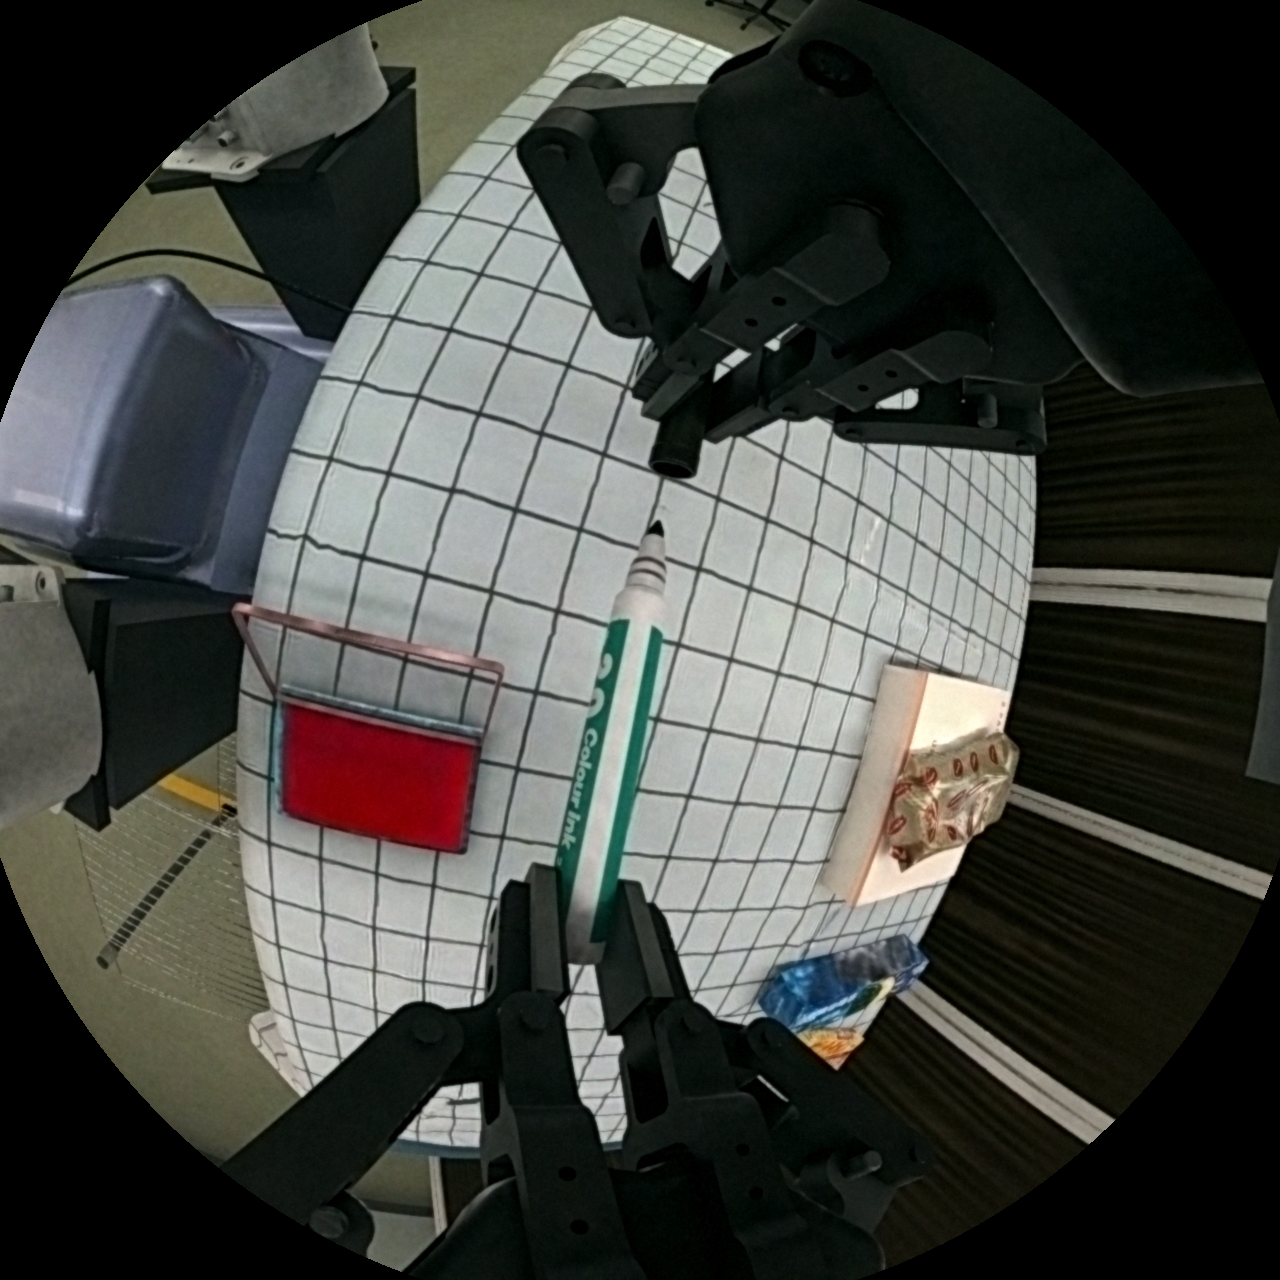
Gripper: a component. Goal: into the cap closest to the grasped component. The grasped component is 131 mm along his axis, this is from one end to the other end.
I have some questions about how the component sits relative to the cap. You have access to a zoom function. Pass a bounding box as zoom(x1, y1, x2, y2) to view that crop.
zoom(570, 430, 740, 600)
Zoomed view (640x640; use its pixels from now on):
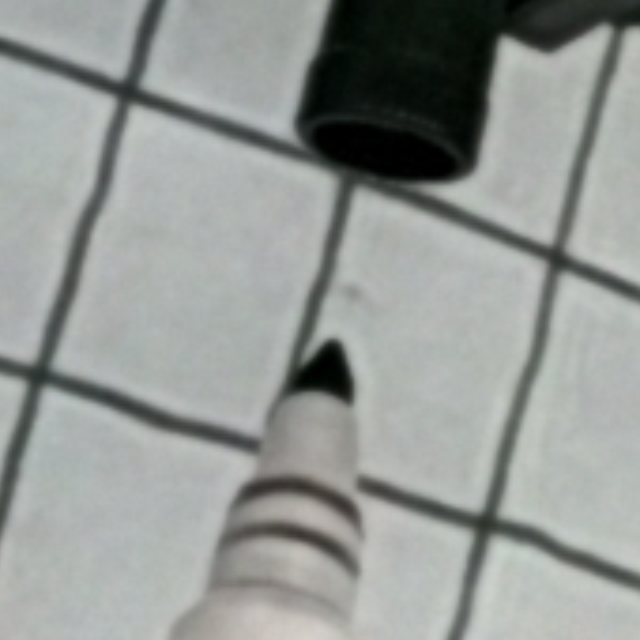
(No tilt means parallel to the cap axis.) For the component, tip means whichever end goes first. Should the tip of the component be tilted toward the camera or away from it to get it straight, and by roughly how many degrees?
Toward the camera, 24°
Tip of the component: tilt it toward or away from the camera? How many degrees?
Toward, 24°
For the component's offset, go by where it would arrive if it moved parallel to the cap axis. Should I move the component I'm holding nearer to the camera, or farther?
I should move it nearer.
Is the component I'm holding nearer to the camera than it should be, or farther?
It's farther than it should be.
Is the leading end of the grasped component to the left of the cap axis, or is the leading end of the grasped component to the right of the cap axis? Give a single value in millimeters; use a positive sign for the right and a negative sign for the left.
-0.4
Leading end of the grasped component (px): (333, 343)
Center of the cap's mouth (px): (383, 151)
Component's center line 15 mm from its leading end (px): (304, 482)
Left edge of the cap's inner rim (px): (309, 135)
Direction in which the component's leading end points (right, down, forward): [0.18, -0.90, 0.40]
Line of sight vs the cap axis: 70°
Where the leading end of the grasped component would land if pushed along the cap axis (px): (372, 178)
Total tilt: 24°
